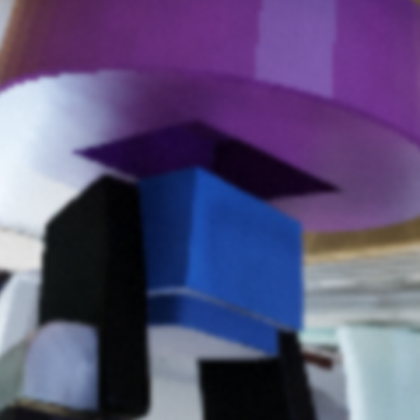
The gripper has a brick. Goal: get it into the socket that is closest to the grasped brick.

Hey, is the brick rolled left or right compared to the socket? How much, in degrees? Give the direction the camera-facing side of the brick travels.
right, 6.2 deg
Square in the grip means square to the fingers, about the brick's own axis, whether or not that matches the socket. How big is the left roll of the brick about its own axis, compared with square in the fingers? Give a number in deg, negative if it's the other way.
-8.7
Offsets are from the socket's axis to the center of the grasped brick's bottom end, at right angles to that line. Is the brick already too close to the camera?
No
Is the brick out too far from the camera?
Yes
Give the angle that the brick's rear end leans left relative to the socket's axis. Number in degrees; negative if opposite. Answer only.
-3.2
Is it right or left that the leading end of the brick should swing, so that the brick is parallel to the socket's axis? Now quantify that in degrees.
right, 3.2 deg
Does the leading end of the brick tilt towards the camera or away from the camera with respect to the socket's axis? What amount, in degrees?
away, 4.6 deg
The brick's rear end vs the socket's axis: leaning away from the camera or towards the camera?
towards
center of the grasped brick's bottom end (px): (188, 208)
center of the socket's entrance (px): (202, 170)
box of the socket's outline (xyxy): [69, 119, 346, 206]
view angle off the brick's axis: 72.0 deg
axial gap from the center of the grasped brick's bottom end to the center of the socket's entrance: 4 mm
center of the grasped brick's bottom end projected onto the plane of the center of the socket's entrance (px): (191, 186)
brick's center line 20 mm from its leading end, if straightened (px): (172, 320)
